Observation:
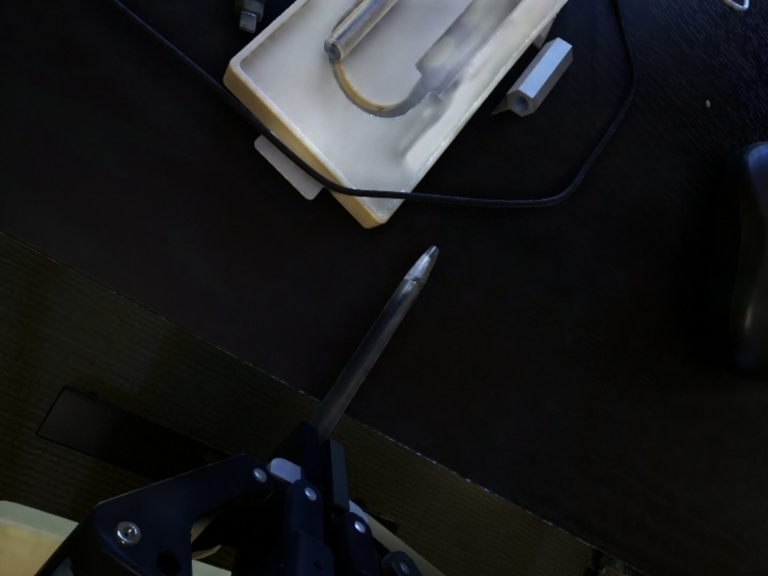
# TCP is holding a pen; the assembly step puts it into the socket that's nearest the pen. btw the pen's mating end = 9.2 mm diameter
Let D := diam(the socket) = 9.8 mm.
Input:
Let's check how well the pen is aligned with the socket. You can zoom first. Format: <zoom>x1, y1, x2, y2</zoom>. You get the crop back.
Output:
<zoom>300, 20, 600, 320</zoom>
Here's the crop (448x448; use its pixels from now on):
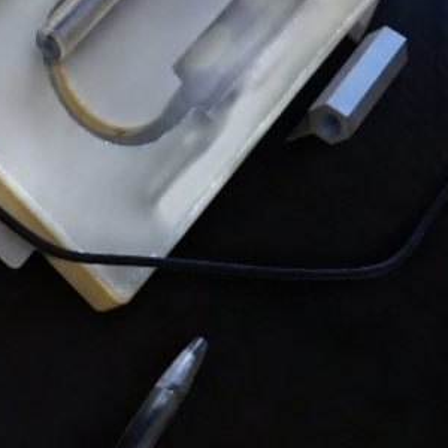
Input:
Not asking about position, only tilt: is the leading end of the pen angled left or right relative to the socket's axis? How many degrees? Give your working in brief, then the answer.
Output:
Leading end at (201, 341)
30 mm back along its center line: (152, 418)
If it were straight, that would be at (147, 415)
The difference has a component of 5.7 px right
At about 3.4 px/mm, that's 5.7 / 3.4 = 1.7 mm
Its rear end leans asin(1.7 / 30) = 3° that way, so its leading end points left
Final answer: 3 deg left
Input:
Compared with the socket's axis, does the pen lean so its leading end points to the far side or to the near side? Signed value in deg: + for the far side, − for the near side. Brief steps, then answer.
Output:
Leading end at (201, 341)
30 mm back along its center line: (152, 418)
If it were straight, that would be at (147, 415)
The difference has a component of 1.0 px to the near side
At about 1.12 px/mm, that's 1.0 / 1.12 = 0.9 mm
Its rear end leans asin(0.9 / 30) = 2° that way, so its leading end points to the far side
Final answer: 2
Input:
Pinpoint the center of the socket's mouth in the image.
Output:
(328, 124)
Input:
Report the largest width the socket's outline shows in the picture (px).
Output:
28
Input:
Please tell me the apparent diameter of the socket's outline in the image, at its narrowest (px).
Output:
21
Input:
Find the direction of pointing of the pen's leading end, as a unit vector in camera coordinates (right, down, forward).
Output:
[0.52, -0.78, 0.35]
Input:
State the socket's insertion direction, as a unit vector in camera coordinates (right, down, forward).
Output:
[0.57, -0.75, 0.33]
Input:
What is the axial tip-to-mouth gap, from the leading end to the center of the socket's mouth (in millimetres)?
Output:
95.4
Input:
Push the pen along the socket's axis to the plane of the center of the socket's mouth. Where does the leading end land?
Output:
(350, 141)
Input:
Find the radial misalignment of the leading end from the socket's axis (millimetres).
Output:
9.4
